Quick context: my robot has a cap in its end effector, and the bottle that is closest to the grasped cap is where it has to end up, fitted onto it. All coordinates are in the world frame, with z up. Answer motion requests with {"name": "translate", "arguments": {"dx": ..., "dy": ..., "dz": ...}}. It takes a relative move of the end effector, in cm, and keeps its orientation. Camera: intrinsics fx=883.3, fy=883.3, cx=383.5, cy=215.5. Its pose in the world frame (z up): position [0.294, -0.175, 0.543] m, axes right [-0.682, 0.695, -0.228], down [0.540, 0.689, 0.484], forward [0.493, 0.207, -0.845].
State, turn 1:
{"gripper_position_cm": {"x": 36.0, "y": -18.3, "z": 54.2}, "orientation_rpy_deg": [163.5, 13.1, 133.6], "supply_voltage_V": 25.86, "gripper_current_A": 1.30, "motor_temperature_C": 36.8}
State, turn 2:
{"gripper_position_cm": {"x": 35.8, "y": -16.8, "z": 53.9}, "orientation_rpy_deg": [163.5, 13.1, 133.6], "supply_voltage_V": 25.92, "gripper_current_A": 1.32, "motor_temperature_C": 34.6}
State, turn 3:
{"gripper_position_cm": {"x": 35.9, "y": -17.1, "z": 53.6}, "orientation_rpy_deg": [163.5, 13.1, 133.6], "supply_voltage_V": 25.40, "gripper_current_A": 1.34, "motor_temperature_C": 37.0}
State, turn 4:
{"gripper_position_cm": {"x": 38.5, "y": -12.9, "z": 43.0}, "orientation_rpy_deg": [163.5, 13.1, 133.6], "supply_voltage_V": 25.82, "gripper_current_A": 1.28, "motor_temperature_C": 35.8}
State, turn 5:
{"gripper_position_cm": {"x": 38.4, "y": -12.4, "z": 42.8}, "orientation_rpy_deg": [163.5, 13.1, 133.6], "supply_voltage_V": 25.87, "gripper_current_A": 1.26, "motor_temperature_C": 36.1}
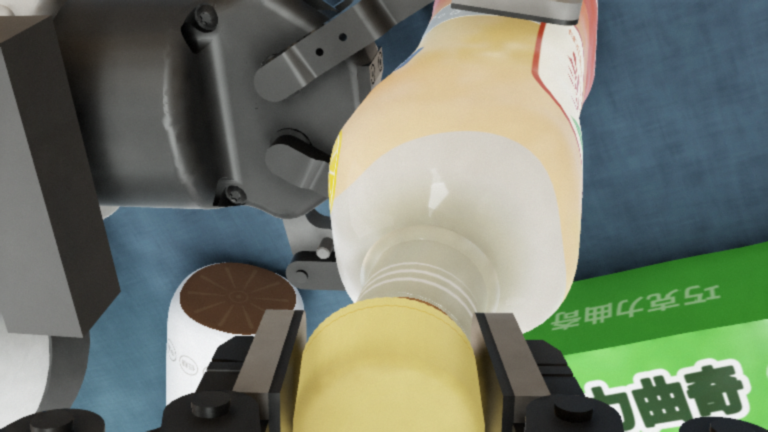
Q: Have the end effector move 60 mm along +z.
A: {"name": "translate", "arguments": {"dx": 0.0, "dy": 0.0, "dz": 6.0}}
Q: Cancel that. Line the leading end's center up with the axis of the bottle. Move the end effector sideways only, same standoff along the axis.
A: {"name": "translate", "arguments": {"dx": 0.5, "dy": 0.5, "dz": 0.0}}
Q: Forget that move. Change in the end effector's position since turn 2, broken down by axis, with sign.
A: {"x": 2.6, "y": 4.4, "z": -11.1}
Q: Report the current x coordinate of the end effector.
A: 38.4 cm
